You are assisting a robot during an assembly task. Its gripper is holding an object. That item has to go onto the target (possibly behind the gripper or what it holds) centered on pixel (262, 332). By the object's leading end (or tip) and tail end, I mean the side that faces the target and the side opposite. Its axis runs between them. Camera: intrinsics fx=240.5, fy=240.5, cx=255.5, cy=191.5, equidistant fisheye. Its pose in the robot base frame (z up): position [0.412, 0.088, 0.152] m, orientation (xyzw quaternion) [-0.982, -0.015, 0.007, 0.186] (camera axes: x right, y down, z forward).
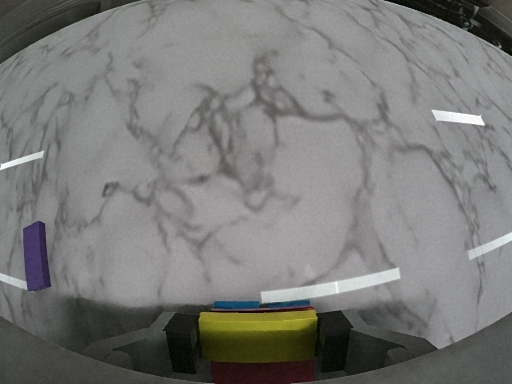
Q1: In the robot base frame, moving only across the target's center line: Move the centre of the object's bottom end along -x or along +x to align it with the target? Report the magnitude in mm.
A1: 1.7 mm +x
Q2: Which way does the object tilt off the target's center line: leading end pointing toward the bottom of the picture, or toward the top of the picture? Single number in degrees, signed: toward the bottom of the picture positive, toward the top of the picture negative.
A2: -19.6
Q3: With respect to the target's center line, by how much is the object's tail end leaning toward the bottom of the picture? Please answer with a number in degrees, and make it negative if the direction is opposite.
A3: 19.6
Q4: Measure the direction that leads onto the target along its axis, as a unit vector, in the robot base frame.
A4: [0.00, 0.00, -1.00]
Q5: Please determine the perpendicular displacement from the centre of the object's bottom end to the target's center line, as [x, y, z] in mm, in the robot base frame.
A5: [1.7, -0.5, 0.0]
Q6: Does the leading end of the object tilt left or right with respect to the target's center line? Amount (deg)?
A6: 0.1 degrees right
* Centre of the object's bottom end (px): (258, 333)
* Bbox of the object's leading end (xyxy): [200, 309, 315, 351]
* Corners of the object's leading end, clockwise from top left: (200, 311), (315, 309), (312, 349), (205, 351)
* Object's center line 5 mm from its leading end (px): (258, 340)
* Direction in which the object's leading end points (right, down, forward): [0.01, 0.03, 1.00]
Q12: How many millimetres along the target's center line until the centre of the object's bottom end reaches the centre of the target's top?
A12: Can't tell exactly from nearly end-on: probably 0 to 6 mm. A look from the side would settle it.
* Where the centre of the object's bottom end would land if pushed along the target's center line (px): (258, 331)
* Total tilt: 19.6 degrees
